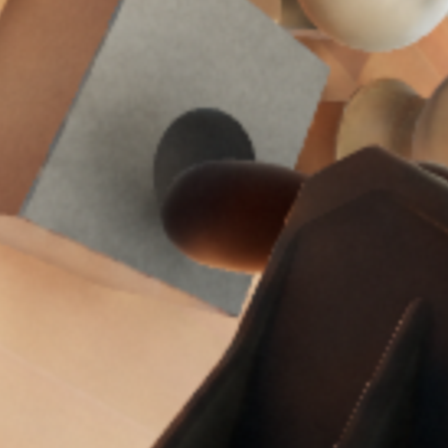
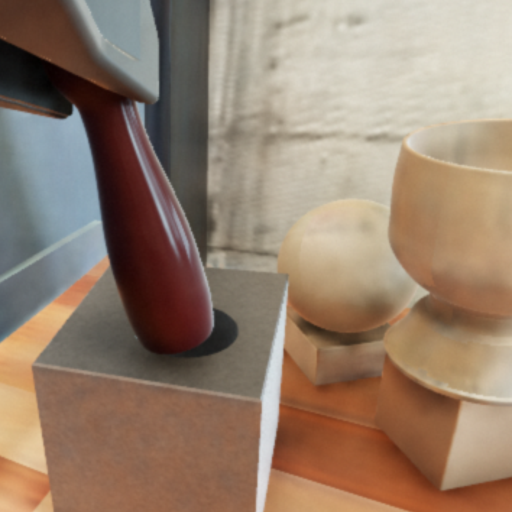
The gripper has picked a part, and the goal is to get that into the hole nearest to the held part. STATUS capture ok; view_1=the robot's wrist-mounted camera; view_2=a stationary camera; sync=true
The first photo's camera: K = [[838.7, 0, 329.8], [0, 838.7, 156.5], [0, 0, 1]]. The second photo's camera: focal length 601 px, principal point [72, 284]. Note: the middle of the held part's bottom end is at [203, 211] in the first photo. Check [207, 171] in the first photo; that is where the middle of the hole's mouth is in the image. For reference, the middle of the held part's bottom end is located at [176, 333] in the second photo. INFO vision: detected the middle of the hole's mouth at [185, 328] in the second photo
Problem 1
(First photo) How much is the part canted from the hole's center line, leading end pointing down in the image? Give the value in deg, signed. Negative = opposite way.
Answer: 0.2
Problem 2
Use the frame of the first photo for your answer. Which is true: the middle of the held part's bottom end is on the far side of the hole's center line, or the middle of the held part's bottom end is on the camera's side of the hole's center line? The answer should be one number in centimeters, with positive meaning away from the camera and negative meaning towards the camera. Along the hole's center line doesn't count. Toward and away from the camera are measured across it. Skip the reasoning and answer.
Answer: -0.31
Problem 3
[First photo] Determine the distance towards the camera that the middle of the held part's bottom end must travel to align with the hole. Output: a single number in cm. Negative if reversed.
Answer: -0.31
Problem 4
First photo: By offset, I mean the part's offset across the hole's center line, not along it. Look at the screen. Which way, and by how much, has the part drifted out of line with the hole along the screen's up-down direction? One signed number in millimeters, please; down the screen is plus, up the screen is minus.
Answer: +7.4 mm
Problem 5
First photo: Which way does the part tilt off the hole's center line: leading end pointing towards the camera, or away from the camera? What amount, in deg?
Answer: away, 13.3°
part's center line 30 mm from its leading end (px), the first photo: [281, 220]
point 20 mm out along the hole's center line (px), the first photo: [277, 174]
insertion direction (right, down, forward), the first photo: [-0.71, -0.01, 0.70]
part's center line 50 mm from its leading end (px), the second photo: [111, 119]
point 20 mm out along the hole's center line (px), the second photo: [184, 252]
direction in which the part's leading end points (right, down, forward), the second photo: [0.32, 0.85, 0.42]
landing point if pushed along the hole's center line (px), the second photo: [176, 346]
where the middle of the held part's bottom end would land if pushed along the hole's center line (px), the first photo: [191, 210]
